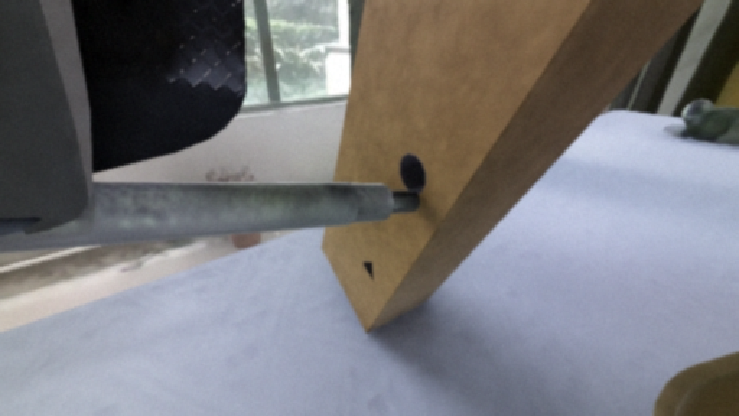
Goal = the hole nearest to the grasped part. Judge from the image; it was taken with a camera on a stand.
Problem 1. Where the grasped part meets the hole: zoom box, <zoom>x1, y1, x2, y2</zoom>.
<zoom>280, 120, 440, 280</zoom>
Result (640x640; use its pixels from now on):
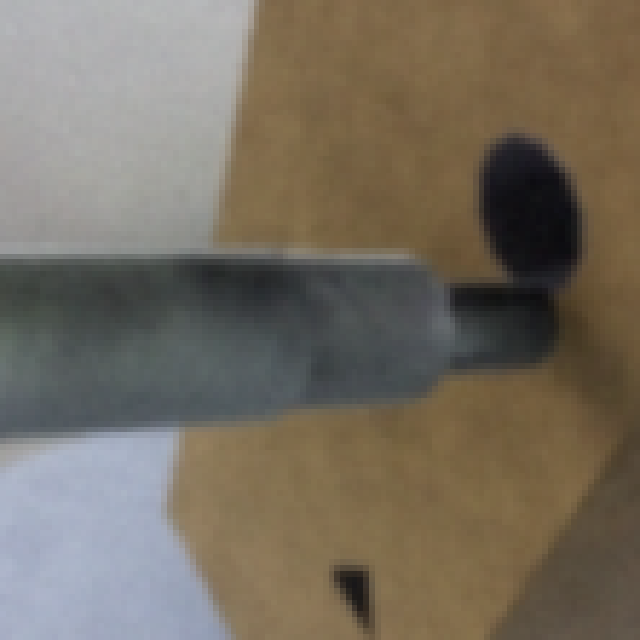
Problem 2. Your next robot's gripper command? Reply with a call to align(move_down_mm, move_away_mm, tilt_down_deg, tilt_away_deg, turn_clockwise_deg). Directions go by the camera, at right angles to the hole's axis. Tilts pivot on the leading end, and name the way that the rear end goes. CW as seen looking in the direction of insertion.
align(-6.9, -1.8, 13, 11, 0)
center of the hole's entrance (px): [528, 216]
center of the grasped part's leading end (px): [527, 325]
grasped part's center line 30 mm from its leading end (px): [112, 337]
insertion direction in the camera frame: [0.85, -0.28, 0.45]
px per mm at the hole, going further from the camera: 9.1
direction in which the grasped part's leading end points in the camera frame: [0.80, -0.03, 0.60]
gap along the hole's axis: 1.5 mm
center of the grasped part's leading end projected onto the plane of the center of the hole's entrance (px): [544, 319]
